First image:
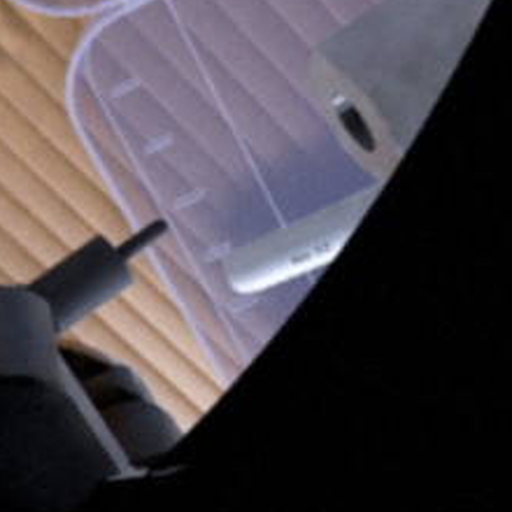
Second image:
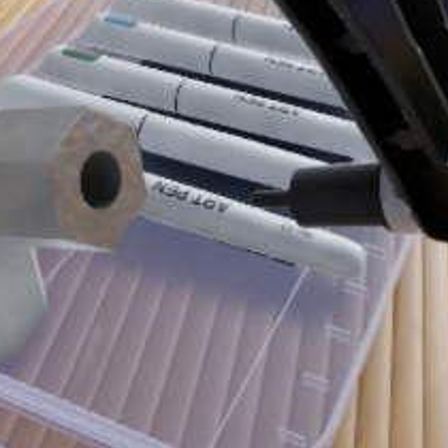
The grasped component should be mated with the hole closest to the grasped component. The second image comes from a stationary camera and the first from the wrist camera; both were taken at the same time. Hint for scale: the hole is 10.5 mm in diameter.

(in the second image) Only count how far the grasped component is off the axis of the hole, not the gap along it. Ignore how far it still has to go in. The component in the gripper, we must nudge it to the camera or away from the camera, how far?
Away from the camera, 1.0 mm.
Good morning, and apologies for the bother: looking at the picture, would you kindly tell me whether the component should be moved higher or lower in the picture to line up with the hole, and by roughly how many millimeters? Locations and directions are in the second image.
Higher, by 2.8 mm
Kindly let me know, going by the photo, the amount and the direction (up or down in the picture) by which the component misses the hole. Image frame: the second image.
Down, 2.8 mm
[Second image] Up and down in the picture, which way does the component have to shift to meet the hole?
Up
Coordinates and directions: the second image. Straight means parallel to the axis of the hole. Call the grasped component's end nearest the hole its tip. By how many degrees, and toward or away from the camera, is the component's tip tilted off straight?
3.2 degrees, away from the camera.
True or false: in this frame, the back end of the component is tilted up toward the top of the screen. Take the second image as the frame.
True
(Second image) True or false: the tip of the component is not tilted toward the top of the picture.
True
